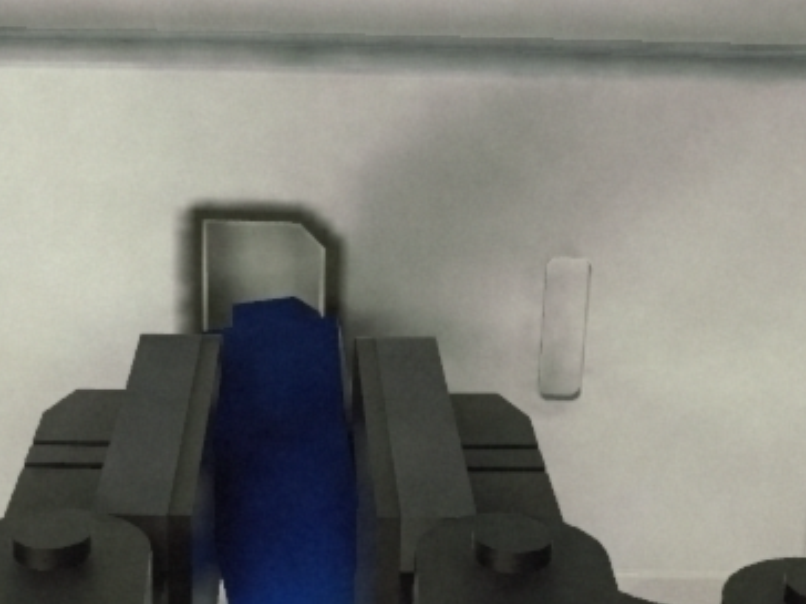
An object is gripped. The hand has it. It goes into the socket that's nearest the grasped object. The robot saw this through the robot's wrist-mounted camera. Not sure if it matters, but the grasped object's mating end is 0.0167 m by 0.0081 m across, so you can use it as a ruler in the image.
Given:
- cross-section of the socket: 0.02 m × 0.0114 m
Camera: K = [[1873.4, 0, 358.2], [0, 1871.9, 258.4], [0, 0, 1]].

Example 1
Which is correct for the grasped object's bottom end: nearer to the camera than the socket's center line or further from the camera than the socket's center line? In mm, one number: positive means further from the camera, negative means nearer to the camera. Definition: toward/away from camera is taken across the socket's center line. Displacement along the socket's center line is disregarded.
3.9

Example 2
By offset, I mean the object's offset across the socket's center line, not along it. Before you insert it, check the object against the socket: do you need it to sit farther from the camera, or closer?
Closer

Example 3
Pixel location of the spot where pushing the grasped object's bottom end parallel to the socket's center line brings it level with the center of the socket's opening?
(288, 362)

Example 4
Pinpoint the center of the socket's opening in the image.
(263, 323)

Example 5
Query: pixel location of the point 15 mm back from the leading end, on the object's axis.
(289, 466)

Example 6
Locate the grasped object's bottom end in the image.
(288, 375)

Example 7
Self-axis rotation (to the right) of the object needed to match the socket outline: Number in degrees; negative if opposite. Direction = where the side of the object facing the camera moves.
10

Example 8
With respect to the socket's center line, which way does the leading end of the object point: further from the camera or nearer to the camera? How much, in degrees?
9 degrees nearer

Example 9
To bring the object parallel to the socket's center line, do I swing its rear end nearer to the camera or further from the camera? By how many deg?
9 degrees nearer

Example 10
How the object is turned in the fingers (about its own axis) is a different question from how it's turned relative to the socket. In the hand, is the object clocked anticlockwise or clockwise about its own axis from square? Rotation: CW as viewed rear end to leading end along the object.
Anticlockwise

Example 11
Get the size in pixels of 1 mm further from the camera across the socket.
10.0

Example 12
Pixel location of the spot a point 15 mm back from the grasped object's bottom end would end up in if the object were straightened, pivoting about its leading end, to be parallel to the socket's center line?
(287, 442)

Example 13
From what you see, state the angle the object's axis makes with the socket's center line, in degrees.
9
